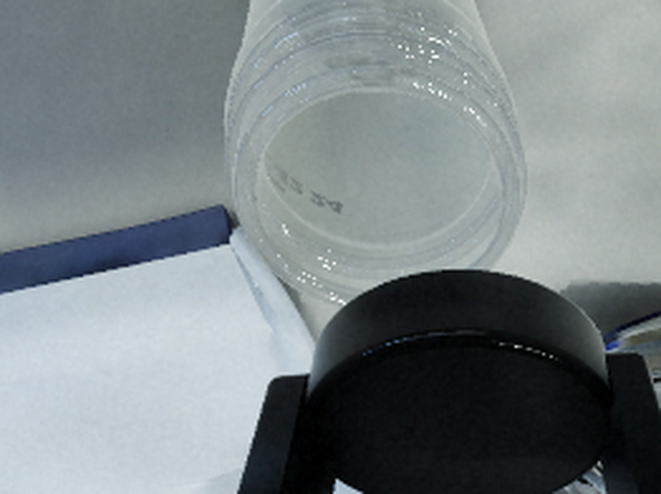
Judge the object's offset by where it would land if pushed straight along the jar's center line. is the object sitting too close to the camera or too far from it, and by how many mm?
too far from the camera, 25.4 mm

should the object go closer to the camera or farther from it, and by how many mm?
closer to the camera, 25.4 mm

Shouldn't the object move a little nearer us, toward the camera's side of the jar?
Yes

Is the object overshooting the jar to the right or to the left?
right

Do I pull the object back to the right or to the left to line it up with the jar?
left

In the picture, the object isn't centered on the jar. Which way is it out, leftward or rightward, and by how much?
Rightward, 8.8 mm

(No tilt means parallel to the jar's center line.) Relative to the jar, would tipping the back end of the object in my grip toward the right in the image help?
Yes

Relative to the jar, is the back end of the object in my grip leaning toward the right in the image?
No

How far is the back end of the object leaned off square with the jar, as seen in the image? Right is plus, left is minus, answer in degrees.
-6.7°
